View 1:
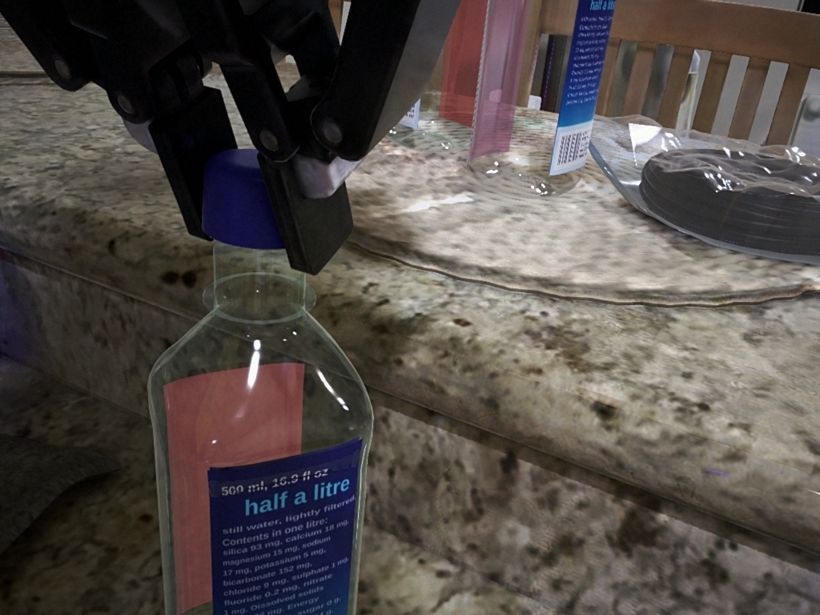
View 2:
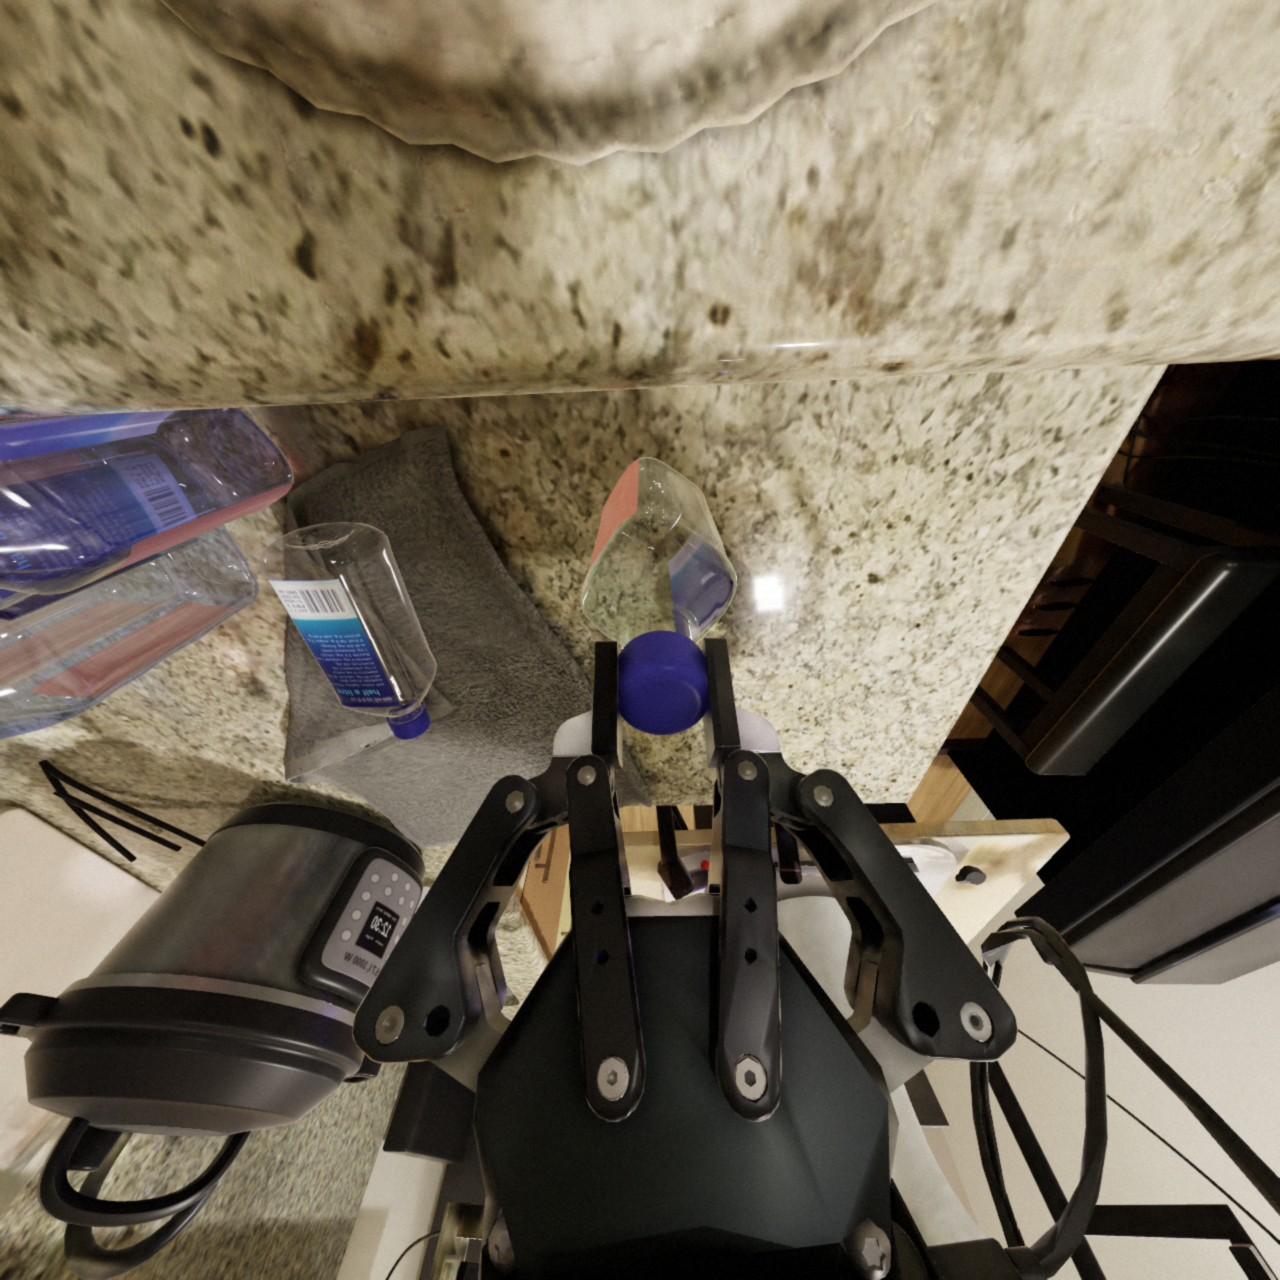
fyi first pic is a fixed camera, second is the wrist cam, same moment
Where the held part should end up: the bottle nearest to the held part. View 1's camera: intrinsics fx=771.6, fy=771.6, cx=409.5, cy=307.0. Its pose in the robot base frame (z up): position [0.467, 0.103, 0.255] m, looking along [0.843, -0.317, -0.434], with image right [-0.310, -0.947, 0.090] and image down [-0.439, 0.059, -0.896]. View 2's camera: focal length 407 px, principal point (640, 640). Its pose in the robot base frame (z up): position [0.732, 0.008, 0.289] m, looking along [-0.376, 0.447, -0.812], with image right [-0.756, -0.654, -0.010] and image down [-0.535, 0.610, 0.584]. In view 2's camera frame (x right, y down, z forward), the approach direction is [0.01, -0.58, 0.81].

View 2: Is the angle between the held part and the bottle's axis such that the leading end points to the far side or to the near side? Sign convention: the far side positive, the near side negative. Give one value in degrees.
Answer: 3.4
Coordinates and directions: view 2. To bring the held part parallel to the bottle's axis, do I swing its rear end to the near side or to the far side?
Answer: far side
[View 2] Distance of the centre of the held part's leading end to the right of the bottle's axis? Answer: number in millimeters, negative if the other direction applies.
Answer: -0.1
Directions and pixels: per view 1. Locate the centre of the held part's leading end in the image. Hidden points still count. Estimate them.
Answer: (260, 230)
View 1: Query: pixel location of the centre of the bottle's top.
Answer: (260, 249)
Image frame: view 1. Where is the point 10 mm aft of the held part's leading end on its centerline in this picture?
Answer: (262, 195)
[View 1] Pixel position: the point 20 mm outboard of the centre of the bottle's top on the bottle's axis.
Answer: (260, 179)
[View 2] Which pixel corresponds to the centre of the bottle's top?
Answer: (660, 658)
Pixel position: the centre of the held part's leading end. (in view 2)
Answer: (660, 667)
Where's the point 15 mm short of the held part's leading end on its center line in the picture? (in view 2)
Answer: (662, 695)
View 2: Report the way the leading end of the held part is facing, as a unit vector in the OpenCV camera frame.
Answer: [0.01, -0.53, 0.85]
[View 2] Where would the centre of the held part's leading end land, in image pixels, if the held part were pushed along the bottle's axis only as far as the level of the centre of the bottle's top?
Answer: (660, 658)
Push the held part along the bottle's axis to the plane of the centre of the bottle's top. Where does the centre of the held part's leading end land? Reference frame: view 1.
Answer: (260, 249)
